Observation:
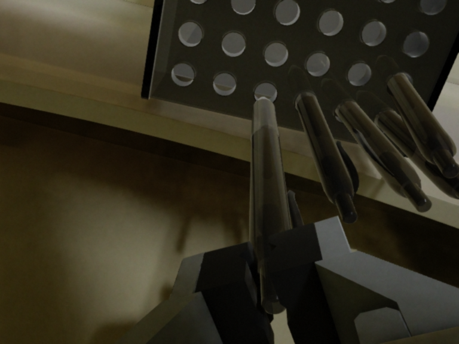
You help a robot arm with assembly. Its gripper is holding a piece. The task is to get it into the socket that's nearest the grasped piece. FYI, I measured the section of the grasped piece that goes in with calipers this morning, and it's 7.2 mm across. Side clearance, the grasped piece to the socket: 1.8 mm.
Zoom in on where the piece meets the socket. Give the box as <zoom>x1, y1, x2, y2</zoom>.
<zoom>210, 40, 310, 140</zoom>
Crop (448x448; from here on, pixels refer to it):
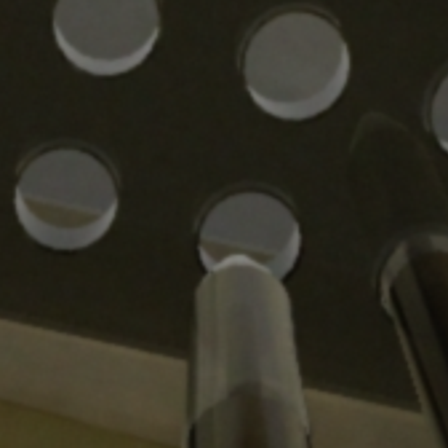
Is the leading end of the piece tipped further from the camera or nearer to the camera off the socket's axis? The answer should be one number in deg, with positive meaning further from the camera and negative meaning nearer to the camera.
1
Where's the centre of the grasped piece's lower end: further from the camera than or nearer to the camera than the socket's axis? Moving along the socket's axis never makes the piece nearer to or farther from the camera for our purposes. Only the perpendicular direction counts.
Further
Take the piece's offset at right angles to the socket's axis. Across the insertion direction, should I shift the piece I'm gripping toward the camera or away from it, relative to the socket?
I should shift it toward the camera.
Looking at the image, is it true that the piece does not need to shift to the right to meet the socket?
No
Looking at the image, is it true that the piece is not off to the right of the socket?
Yes
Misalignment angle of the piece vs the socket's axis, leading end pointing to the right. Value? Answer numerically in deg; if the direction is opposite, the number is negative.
1
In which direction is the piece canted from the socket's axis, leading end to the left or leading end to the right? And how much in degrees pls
1 deg right
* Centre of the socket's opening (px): (249, 242)
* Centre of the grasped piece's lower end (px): (237, 269)
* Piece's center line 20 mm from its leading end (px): (240, 325)
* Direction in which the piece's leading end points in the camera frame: [0.05, -0.43, 0.90]
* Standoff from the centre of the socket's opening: 2 mm
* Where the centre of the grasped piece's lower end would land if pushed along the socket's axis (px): (236, 263)
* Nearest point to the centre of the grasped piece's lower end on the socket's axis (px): (250, 248)
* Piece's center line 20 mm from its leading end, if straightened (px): (246, 329)
